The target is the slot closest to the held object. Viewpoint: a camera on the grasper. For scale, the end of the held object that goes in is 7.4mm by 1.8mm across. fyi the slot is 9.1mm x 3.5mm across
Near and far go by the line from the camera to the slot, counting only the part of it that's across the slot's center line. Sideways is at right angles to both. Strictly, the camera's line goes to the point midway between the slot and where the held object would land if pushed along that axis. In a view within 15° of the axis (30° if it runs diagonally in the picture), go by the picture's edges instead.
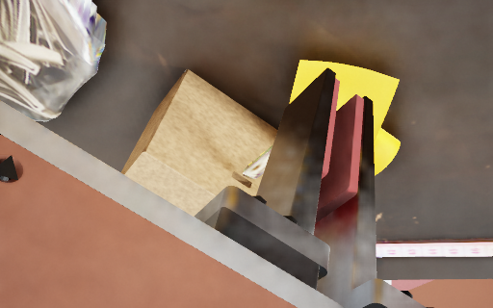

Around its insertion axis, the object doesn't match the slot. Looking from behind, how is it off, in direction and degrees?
Counter-clockwise by 13°

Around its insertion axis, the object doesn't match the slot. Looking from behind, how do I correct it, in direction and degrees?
Clockwise by 13°

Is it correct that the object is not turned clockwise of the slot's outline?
Yes

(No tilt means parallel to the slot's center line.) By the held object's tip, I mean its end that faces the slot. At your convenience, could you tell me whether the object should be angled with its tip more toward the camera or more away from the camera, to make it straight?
Toward

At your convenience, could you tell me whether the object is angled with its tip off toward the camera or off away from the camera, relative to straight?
Away

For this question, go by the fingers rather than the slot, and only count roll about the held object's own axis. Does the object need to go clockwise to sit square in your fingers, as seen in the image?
Yes
